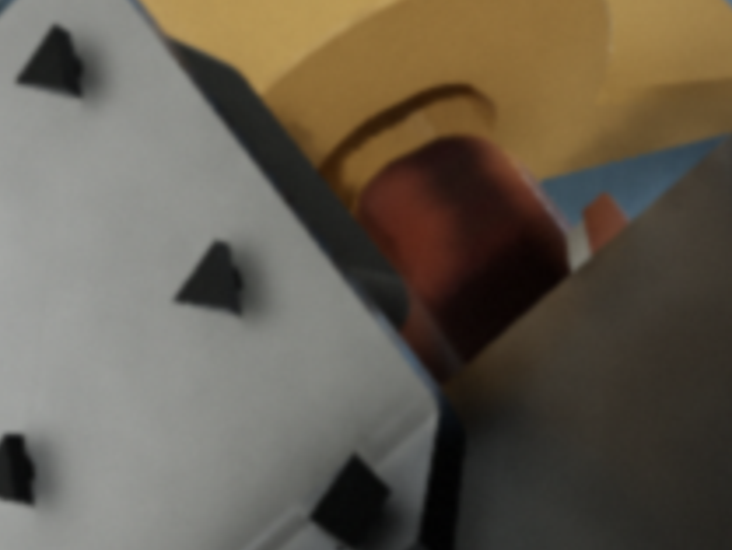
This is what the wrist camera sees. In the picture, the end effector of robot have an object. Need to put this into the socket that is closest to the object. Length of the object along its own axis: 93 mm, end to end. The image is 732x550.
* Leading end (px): (413, 190)
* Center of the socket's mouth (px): (400, 168)
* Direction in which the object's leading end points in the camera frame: [-0.53, -0.71, 0.46]
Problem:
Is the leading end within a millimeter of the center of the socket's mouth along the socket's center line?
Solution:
Yes
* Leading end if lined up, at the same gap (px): (403, 172)
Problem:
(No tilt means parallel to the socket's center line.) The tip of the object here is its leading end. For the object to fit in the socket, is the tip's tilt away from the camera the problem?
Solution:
Yes
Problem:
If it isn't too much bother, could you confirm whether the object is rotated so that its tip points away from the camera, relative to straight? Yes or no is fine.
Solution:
Yes
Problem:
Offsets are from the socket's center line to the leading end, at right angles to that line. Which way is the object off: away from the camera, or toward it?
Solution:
away
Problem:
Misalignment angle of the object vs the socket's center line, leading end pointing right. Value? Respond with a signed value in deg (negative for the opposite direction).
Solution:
1
